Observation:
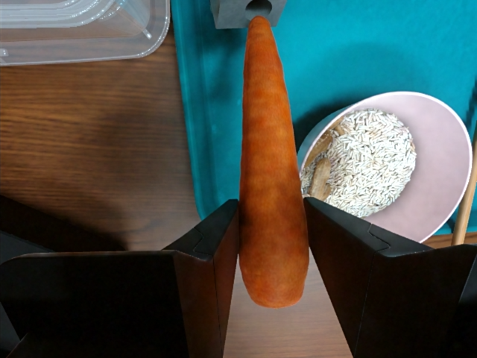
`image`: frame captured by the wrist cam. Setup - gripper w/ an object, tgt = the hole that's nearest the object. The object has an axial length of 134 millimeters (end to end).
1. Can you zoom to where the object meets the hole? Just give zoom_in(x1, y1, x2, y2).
zoom_in(210, 0, 340, 130)
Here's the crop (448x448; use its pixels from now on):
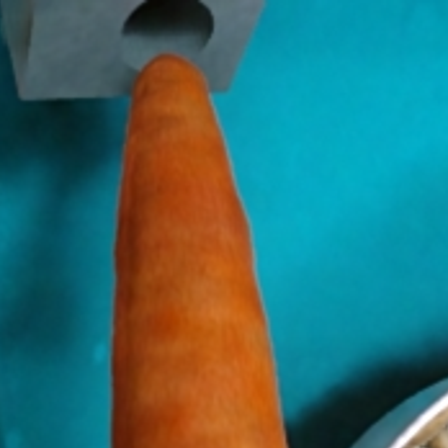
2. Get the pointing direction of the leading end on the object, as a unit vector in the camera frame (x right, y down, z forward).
[-0.04, -0.99, 0.16]
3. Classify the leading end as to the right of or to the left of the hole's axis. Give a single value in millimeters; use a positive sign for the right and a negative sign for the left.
-0.8
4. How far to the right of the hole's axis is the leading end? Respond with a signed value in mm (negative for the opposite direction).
-0.8
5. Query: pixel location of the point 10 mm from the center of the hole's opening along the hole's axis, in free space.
[181, 96]
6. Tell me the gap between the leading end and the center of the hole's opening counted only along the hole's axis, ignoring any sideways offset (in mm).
2.1 mm
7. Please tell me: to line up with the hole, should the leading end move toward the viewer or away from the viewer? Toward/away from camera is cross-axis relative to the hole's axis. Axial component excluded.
toward
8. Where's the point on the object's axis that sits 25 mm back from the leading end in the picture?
[176, 222]
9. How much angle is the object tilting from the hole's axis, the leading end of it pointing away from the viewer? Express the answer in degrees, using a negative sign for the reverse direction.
2
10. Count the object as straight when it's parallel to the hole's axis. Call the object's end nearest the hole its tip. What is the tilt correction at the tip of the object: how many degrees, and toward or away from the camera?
2° toward the camera
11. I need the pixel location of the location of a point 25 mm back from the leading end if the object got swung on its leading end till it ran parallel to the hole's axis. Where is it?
[205, 219]
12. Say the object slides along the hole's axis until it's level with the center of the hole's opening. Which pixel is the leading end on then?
[164, 48]
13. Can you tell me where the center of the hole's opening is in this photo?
[166, 34]
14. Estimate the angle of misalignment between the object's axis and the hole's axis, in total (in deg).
9°
